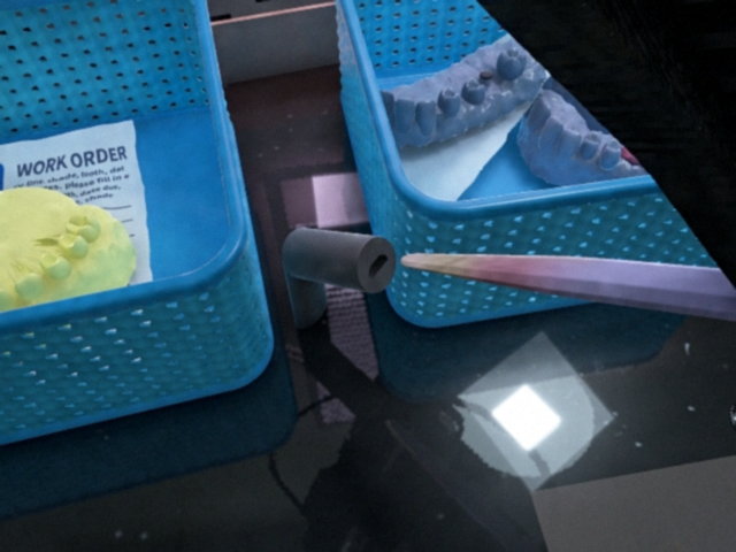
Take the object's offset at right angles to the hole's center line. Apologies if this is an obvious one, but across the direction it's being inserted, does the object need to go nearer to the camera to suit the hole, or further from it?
further

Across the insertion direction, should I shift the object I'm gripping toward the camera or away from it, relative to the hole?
I should shift it away from the camera.

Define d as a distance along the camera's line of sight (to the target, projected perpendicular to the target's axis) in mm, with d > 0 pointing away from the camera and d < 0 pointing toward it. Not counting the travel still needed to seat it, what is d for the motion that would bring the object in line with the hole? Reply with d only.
1.7

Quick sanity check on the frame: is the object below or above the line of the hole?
Above
